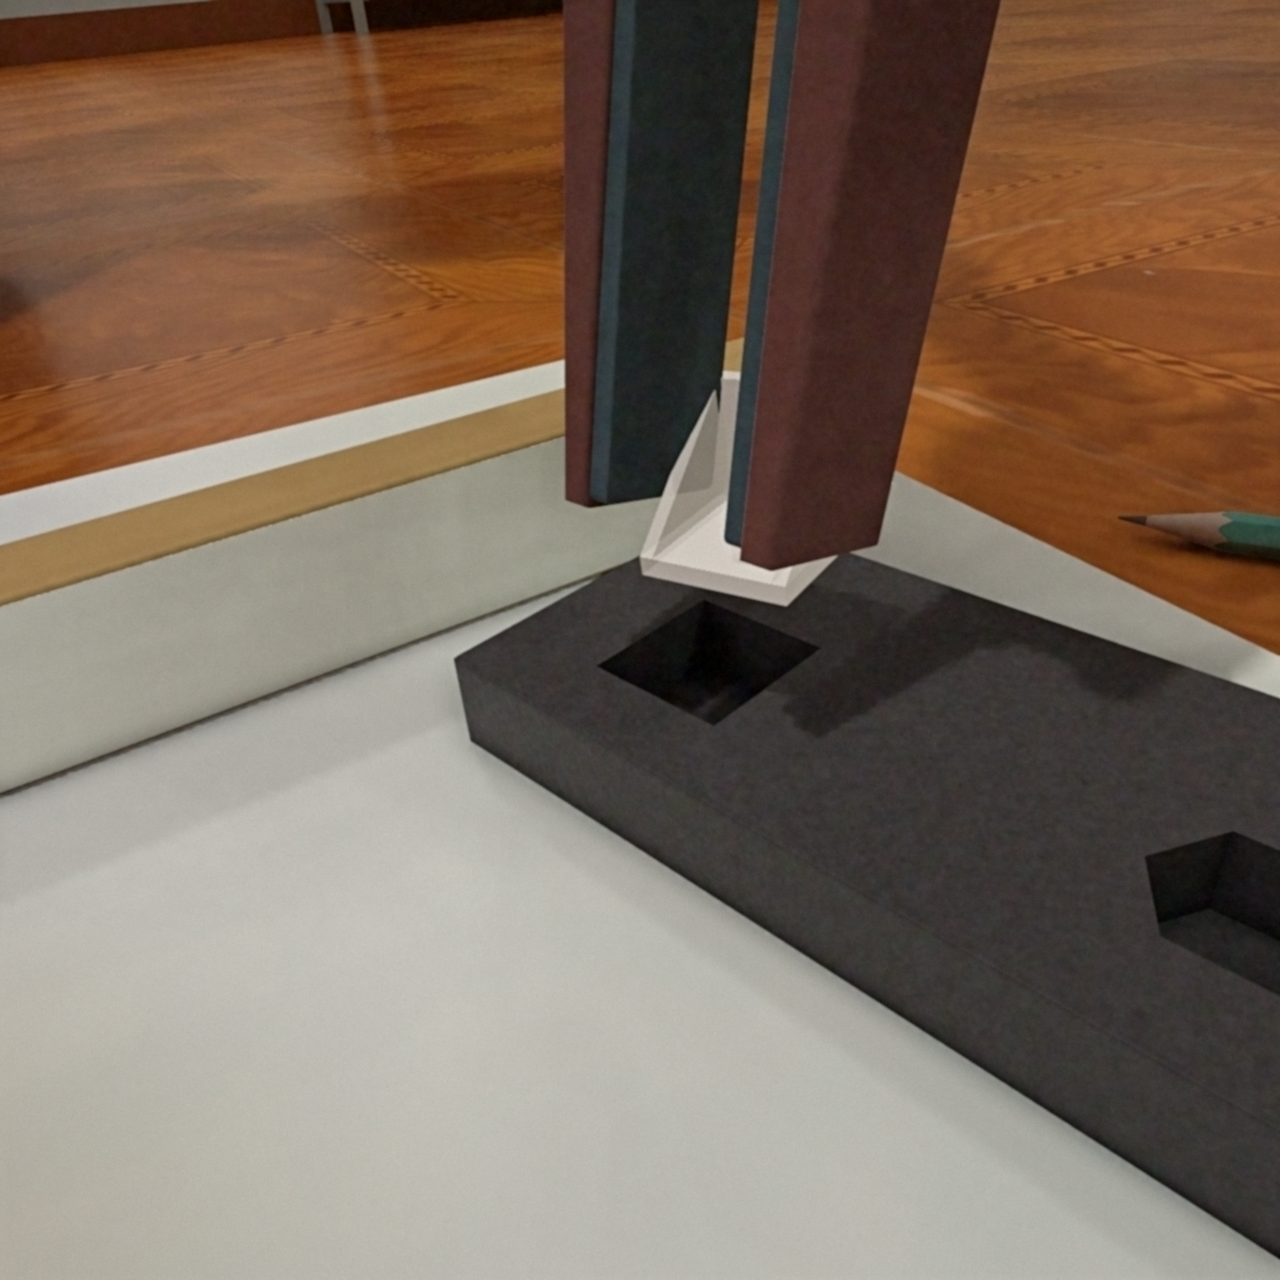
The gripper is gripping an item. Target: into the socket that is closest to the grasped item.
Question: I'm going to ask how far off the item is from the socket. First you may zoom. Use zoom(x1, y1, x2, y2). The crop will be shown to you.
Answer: zoom(430, 270, 1060, 900)
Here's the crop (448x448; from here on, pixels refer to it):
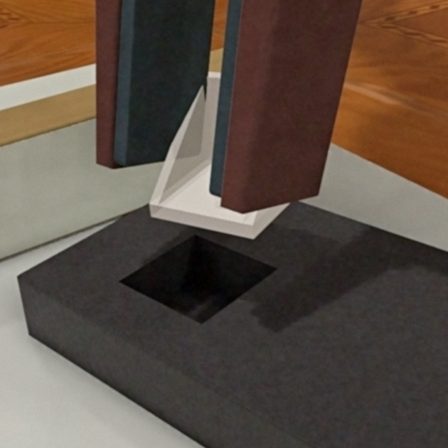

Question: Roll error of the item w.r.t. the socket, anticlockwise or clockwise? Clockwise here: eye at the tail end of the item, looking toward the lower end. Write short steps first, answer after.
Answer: Across its lower end, its midline runs from (184, 190) to (283, 209)
Matched to the socket, that would run from (189, 186) to (279, 213)
So it's rolled about 9° anticlockwise
Final answer: anticlockwise

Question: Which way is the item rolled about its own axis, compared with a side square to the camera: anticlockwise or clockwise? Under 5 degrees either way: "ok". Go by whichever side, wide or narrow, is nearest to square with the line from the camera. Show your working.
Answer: Across its lower end, its midline runs from (184, 190) to (283, 209)
Square to the camera, that would run from (175, 204) to (290, 193)
So it's rolled about 33° clockwise
Final answer: clockwise

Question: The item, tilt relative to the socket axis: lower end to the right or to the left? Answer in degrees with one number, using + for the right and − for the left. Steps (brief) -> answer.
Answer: Lower end at (232, 199)
10 mm back along its center line: (227, 148)
If it were straight, that would be at (231, 148)
The difference has a component of 3.8 px to the left
At about 5.72 px/mm, that's 3.8 / 5.72 = 0.7 mm
Its tail end leans asin(0.7 / 10) = 4° that way, so its lower end points to the right
Final answer: 4

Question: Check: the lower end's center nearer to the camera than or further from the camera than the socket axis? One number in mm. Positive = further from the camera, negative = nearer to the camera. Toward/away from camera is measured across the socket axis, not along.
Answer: 0.0

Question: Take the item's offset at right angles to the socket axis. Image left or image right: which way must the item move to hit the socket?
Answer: Image left
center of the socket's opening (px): (198, 275)
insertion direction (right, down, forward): [0.07, 0.84, 0.54]
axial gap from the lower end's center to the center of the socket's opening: 16.6 mm
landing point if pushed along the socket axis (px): (233, 274)
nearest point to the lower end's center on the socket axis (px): (194, 200)
